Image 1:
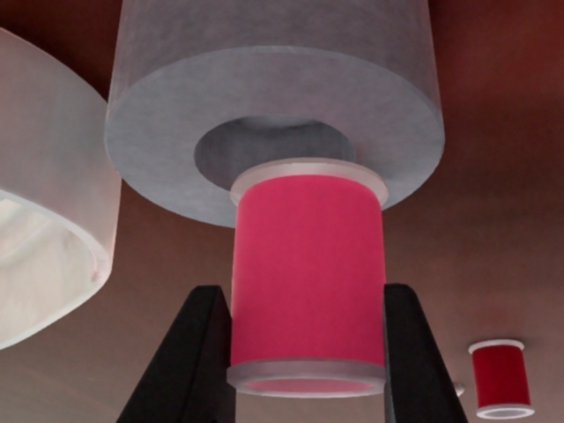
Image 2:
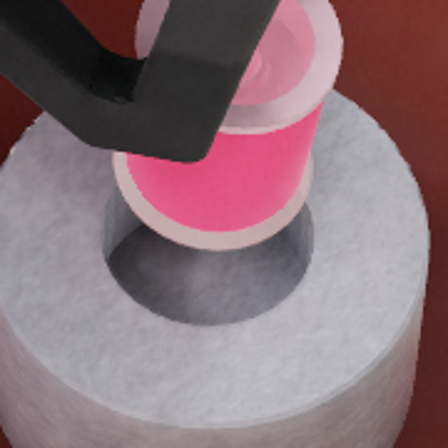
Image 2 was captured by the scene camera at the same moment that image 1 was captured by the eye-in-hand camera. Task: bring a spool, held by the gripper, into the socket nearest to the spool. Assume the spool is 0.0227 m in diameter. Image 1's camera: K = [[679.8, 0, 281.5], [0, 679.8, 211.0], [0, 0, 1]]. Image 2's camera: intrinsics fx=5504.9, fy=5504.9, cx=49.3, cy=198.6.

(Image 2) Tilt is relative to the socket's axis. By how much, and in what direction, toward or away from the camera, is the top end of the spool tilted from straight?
3° toward the camera
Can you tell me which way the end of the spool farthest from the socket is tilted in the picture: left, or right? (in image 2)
Right
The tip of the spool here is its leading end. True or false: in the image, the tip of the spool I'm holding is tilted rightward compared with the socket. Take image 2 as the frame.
False
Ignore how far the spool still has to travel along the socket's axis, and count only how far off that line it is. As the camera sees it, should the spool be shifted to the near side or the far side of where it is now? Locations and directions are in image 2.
the near side
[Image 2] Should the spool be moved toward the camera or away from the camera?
toward the camera
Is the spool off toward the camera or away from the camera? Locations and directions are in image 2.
away from the camera
